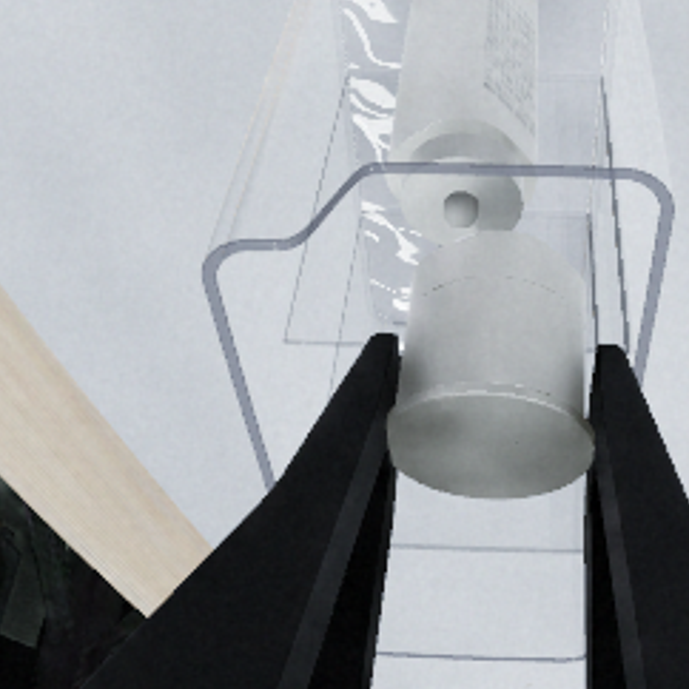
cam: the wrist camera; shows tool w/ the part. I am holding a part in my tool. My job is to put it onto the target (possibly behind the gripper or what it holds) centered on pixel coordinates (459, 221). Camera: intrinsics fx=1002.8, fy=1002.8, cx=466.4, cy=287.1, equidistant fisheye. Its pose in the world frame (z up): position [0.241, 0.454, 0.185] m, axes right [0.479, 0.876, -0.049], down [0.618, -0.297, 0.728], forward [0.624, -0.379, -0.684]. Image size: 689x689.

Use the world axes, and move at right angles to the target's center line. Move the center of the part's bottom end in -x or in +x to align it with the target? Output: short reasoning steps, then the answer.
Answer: Move right ≈ -6.1 mm, along [0.51, 0.86, 0.00]
Move away from the camera ≈ 2.3 mm, along [0.86, -0.51, 0.00]
x: -6.1 × 0.51 + 2.3 × 0.86 = -1.1 mm
Final answer: -x
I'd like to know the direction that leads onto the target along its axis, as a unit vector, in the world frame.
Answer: [0.00, 0.00, -1.00]
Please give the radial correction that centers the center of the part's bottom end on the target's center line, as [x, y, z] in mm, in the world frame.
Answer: [-1.1, -6.5, 0.0]
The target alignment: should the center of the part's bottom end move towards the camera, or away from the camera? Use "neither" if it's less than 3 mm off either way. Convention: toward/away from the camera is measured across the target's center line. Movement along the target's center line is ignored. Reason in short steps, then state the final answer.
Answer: Leading end at (498, 288), target at (459, 221)
Gap along the axis ≈ 15.5 mm
Pushed straight on, it lands at (501, 212)
Its miss has a component of 11.2 px towards the camera
Scale that way ≈ 4.85 px/mm
Offset = 11.2 / 4.85 = 2.3 mm
Final answer: neither
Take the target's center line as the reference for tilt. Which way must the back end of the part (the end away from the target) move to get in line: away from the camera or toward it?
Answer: Toward it
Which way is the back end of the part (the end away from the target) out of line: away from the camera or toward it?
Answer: Away from the camera
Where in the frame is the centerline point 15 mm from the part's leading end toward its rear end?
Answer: (492, 377)
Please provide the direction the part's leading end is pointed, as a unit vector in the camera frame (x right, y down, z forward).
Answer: [0.07, -0.78, 0.63]
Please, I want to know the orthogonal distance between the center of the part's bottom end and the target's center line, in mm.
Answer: 6.6
